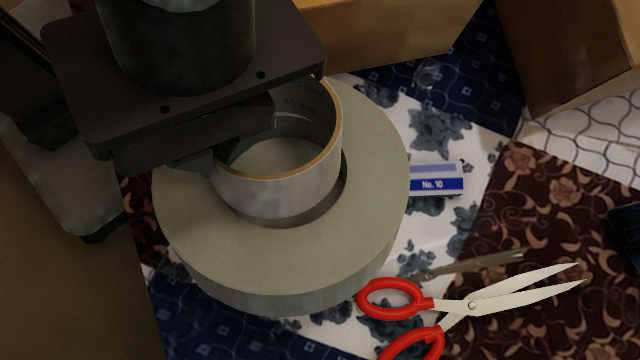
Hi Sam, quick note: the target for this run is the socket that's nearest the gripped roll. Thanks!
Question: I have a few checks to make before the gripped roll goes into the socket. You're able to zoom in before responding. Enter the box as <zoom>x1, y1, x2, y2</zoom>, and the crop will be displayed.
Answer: <zoom>160, 60, 430, 330</zoom>
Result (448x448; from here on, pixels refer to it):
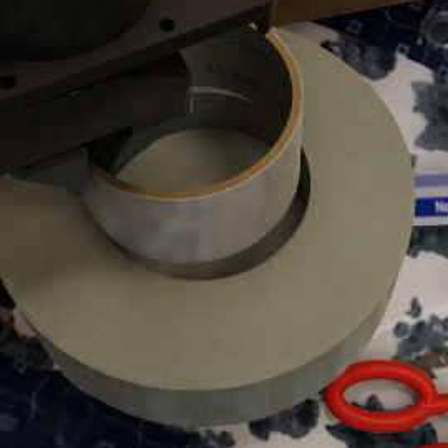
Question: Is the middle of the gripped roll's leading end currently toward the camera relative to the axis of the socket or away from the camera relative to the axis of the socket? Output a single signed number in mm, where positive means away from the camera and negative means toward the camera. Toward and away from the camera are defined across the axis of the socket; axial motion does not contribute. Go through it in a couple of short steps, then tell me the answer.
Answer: Leading end at (191, 165), socket at (201, 180)
Gap along the axis ≈ 7.6 mm
Pushed straight in, it lands at (192, 175)
Its miss has a component of 6.1 px away from the camera
Scale that way ≈ 2.2 px/mm
Offset = 6.1 / 2.2 = 2.8 mm
=> 2.8
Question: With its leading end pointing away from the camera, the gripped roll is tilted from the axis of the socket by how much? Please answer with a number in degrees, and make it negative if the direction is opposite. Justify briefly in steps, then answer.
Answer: If it were straight, the gripped roll would be seen about 32° from end-on
It's seen about 33° from end-on
Its back end leans 33 - 32 = 1° away from the camera, so its leading end points toward the camera
=> -1
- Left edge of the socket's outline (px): (92, 194)
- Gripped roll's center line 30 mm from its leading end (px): (184, 119)
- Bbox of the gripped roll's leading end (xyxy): [82, 79, 299, 262]
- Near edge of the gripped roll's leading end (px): (203, 262)
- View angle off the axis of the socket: 31 deg
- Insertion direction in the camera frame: [0.00, 0.49, 0.87]
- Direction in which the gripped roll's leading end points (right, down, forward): [0.01, 0.50, 0.86]
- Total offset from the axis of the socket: 4.3 mm
